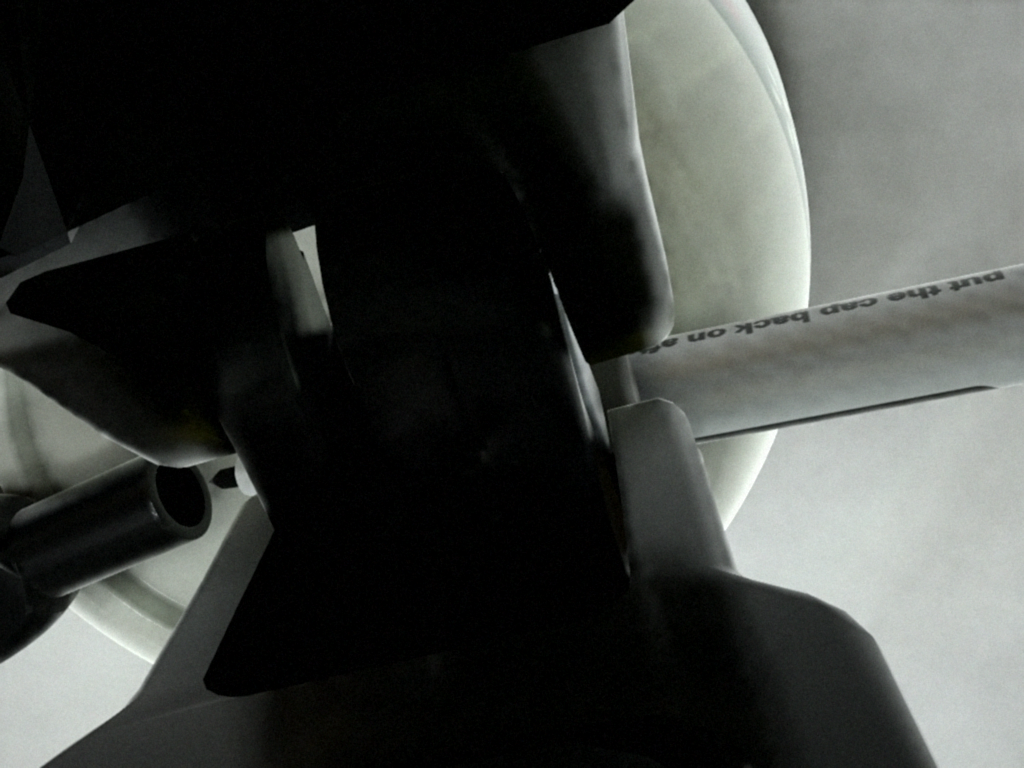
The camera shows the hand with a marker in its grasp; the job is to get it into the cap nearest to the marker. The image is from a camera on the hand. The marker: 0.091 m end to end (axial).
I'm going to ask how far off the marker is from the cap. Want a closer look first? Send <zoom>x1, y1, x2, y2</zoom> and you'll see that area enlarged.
<zoom>90, 420, 280, 610</zoom>
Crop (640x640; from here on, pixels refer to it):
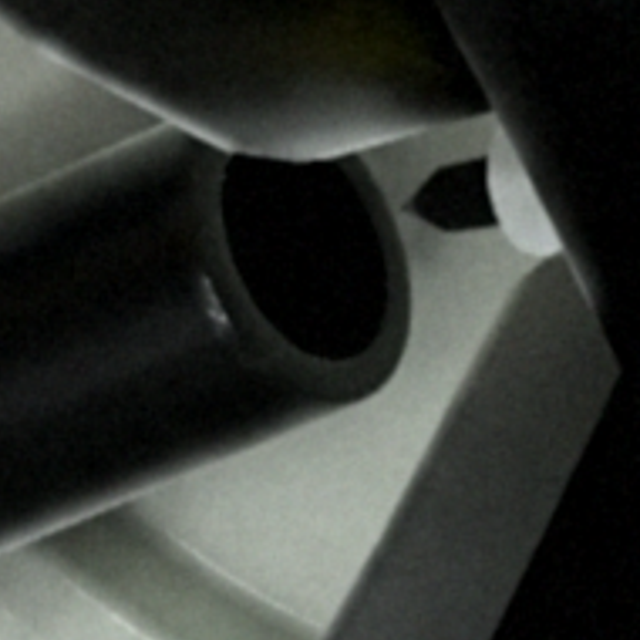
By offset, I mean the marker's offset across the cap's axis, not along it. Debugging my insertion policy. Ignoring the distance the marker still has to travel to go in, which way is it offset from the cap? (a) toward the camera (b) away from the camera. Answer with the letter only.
a
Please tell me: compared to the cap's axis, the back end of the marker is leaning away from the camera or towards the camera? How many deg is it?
away, 4°
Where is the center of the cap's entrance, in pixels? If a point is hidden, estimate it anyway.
(306, 243)
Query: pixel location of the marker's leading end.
(399, 209)
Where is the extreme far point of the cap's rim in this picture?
(371, 215)
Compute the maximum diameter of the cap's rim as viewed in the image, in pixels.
246 px
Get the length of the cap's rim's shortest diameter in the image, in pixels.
143 px
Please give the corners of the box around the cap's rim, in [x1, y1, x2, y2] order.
[222, 128, 387, 359]
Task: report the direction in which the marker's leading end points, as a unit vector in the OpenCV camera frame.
[-0.95, 0.19, 0.24]
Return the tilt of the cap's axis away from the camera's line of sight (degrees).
56°
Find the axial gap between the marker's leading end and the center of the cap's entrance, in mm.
4.6 mm
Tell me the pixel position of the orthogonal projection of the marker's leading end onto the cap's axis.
(429, 190)
